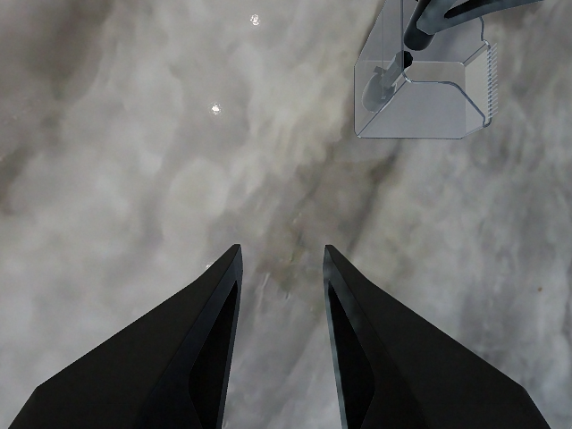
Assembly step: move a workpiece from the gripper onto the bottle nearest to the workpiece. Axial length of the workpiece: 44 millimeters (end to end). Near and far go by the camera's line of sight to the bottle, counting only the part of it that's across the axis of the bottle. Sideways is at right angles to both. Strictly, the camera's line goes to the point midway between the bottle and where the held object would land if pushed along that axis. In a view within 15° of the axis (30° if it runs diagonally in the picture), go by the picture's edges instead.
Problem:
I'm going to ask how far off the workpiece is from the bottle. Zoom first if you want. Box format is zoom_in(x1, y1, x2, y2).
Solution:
zoom_in(360, 0, 460, 100)
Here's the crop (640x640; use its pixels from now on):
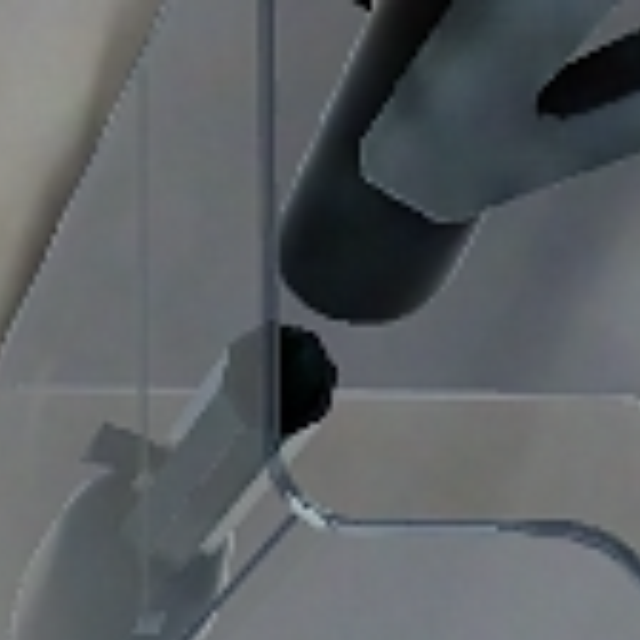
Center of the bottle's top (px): (279,378)
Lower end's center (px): (364,247)
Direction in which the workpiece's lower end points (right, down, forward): [0.08, 0.18, 0.98]
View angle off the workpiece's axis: 45°
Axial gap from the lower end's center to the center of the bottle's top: 32.2 mm
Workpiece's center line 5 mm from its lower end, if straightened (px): (386,217)
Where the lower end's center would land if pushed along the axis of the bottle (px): (245,407)

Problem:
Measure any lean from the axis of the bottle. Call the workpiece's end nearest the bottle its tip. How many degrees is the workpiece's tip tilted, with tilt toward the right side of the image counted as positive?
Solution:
10°

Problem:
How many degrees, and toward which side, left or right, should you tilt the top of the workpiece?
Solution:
10 degrees, right

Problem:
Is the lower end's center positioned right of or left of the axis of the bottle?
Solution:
Left

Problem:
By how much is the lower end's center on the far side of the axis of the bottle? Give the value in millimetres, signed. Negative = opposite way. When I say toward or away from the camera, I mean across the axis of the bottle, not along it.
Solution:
-5.9
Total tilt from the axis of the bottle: 10°
